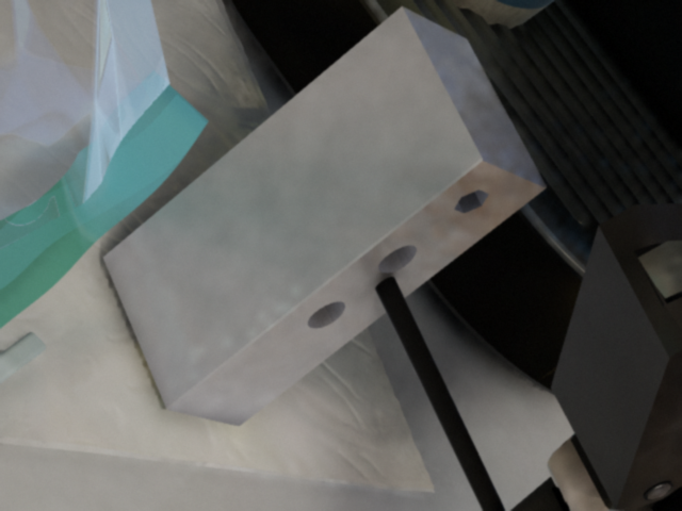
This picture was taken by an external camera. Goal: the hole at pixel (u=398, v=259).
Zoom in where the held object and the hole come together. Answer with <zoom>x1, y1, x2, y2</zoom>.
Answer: <zoom>310, 230, 500, 420</zoom>
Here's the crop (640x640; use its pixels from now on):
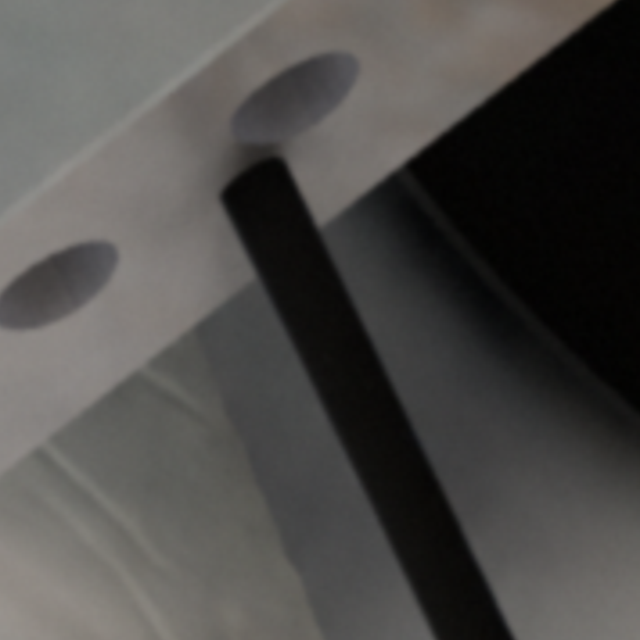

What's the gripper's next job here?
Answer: Shift the held object 4.7 mm right and 6.8 mm closer to the camera. Then push it straight in.

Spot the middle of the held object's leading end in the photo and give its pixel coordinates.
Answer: (253, 181)

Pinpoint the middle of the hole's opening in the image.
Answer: (297, 98)

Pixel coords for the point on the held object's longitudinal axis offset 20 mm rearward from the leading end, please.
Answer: (378, 439)

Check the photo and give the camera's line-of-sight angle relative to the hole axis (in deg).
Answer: 62

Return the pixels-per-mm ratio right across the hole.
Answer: 16.2

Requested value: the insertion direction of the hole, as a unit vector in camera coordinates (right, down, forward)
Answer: [-0.38, -0.79, 0.48]

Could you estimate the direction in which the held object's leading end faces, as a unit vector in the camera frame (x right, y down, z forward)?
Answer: [-0.37, -0.79, 0.49]

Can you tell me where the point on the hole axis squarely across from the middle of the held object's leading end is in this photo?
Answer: (299, 102)

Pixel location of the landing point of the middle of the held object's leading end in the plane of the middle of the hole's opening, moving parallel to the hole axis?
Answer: (251, 177)

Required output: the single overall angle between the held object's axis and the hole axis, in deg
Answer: 1
